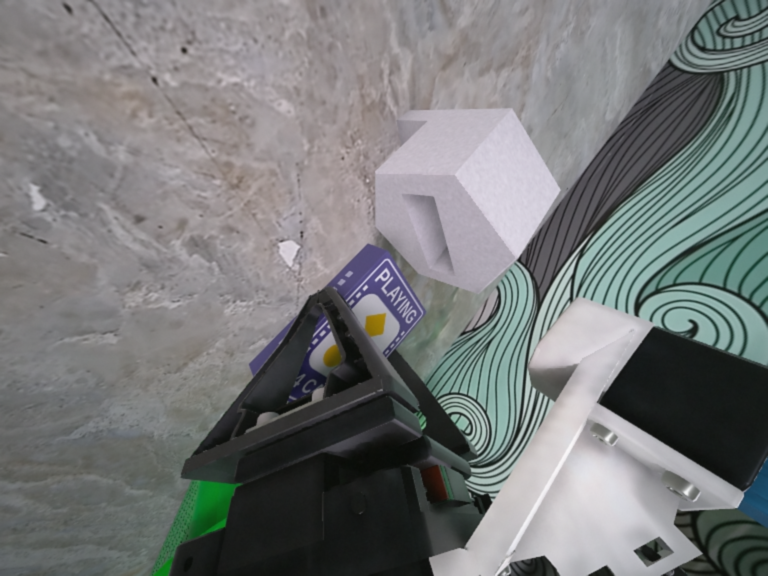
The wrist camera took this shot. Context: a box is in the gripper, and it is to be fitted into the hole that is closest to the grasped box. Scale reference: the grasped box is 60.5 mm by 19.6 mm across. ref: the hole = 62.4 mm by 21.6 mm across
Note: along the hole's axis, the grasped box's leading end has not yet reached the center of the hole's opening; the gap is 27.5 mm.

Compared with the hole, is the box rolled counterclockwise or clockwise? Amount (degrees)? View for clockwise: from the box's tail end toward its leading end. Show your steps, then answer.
Across its leading end, its midline runs from (377, 246) to (417, 306)
Matched to the hole, that would run from (380, 247) to (414, 305)
So it's rolled about 5° counterclockwise
Answer: Counterclockwise, 5 degrees
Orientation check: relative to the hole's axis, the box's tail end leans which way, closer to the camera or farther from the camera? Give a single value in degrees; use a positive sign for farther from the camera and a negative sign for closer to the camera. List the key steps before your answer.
If it were straight, the box would be seen about 68° from end-on
It's seen about 74° from end-on
Its tail end leans 74 - 68 = 6° farther from the camera, so its leading end points closer to the camera
Answer: 6
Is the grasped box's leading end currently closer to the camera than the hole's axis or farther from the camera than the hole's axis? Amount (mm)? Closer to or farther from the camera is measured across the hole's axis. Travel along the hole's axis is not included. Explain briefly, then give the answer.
Leading end at (399, 280), hole at (431, 239)
Gap along the axis ≈ 27.5 mm
Pushed straight in, it lands at (424, 250)
Its miss has a component of 13.1 px farther from the camera
Scale that way ≈ 0.85 px/mm
Offset = 13.1 / 0.85 = 15.4 mm
Answer: Farther, 15.4 mm
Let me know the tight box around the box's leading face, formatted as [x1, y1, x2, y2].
[367, 242, 427, 312]
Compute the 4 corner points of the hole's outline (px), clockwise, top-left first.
(401, 193), (433, 196), (455, 276), (429, 268)
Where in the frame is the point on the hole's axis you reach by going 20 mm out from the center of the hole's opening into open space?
(412, 262)
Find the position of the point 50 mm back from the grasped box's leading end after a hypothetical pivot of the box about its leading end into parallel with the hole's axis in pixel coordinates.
(348, 343)
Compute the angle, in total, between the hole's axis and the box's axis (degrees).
6 degrees
